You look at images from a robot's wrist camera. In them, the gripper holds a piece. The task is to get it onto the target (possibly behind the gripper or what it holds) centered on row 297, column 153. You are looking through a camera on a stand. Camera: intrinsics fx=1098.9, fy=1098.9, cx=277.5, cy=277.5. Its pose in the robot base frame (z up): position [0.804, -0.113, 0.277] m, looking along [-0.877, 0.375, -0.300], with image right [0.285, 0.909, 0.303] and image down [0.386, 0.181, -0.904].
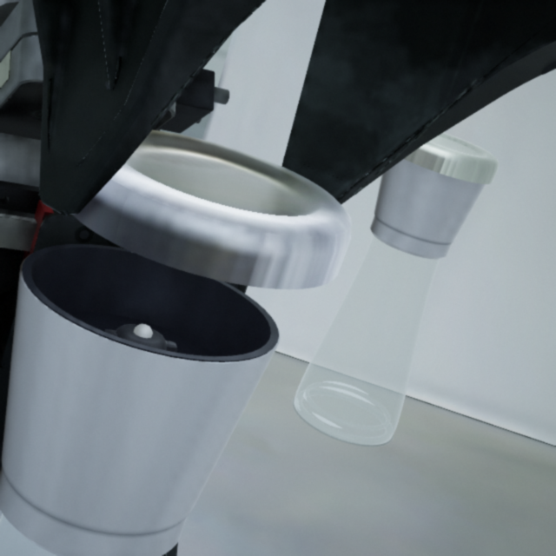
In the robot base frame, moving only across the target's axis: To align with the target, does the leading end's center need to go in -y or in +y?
-y
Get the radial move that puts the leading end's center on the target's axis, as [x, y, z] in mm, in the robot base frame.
[-3.0, -5.5, 0.0]
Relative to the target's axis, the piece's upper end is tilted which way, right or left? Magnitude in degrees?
Left, 1°
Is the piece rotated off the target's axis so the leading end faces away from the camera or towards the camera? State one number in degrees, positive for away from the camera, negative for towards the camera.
1
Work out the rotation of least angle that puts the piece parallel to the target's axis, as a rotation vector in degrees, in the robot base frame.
[-1, -1, 0]
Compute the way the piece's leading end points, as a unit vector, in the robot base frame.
[-0.01, 0.02, -1.00]
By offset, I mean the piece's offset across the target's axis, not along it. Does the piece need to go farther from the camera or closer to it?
Farther from the camera, by 1.2 mm.
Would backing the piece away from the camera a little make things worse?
No
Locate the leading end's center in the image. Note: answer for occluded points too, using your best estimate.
(203, 227)
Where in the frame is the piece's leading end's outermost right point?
(339, 267)
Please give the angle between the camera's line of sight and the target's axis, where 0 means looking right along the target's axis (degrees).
70°
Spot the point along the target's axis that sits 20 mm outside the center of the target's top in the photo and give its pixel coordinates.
(177, 218)
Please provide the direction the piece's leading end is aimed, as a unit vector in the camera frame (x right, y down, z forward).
[-0.29, 0.90, 0.31]
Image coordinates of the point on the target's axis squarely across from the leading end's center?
(177, 217)
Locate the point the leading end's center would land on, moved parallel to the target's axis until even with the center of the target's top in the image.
(178, 307)
